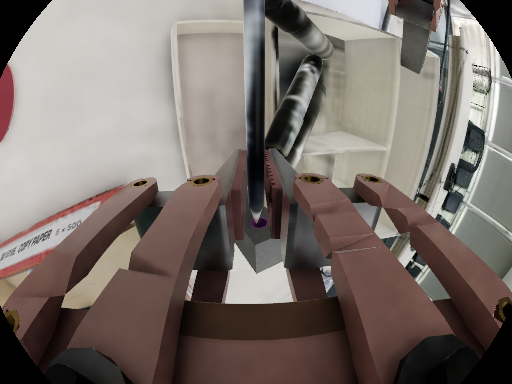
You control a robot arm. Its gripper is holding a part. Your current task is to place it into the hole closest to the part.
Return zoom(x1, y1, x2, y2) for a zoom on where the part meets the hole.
zoom(210, 140, 310, 240)
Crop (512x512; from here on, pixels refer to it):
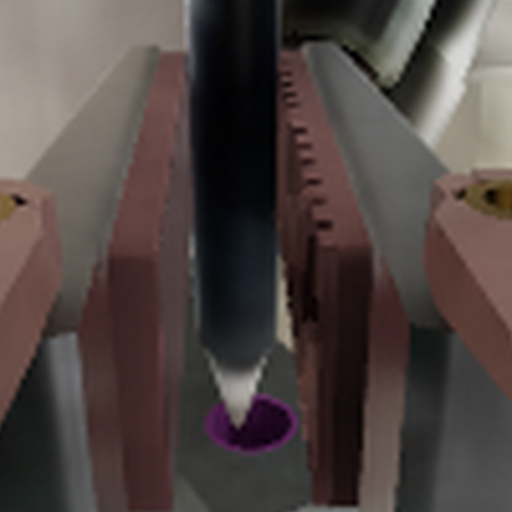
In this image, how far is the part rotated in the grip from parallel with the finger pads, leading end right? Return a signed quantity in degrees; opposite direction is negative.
0
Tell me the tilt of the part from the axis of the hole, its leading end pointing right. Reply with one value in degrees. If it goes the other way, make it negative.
-1
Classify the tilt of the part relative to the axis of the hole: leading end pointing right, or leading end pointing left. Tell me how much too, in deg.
Left, 1°
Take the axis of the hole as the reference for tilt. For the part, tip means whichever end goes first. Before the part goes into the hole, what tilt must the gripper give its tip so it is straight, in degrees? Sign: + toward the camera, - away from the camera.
+9°
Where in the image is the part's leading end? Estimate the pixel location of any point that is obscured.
(238, 424)
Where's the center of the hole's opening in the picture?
(251, 422)
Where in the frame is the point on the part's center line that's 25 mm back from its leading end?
(236, 292)
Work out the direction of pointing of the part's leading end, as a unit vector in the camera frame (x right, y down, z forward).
[0.01, 0.78, 0.63]
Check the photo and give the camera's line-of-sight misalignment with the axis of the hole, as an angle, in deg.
51°
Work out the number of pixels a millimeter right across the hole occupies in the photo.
7.0
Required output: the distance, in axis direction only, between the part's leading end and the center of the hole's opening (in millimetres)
0.3 mm
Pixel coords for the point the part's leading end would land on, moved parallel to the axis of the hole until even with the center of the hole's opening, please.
(238, 426)
